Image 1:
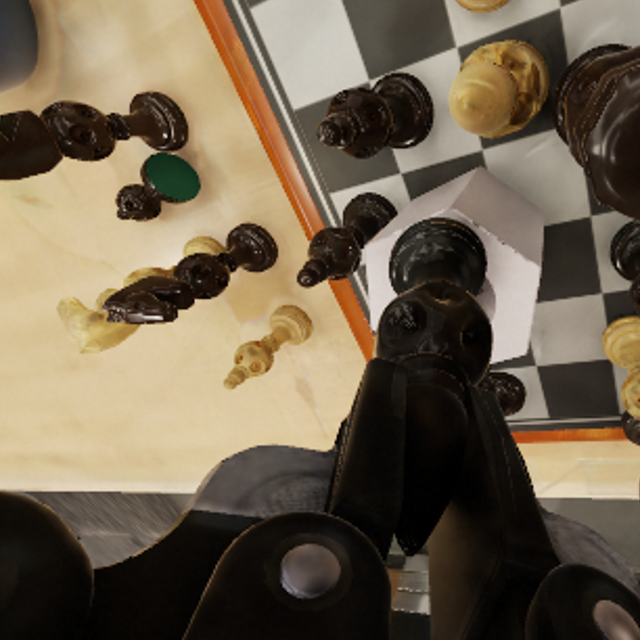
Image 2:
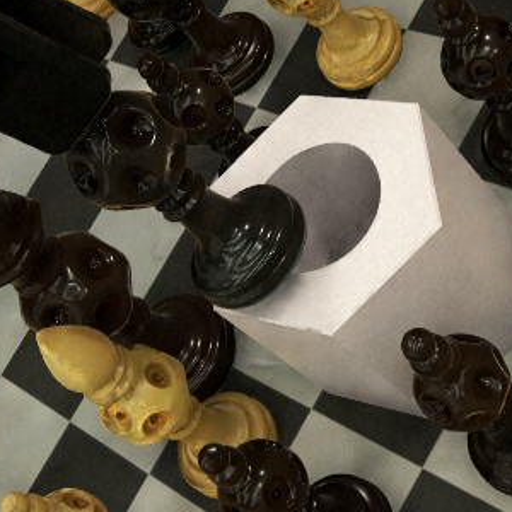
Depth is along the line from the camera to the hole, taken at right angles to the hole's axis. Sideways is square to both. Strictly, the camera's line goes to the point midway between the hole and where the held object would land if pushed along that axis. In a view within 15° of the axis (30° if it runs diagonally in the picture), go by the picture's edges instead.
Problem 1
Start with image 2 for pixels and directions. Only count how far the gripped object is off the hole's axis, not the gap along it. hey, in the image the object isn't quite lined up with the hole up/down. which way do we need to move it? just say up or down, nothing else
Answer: up
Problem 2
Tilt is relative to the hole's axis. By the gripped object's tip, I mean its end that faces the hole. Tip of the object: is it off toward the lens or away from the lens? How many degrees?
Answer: Toward the lens, 12°
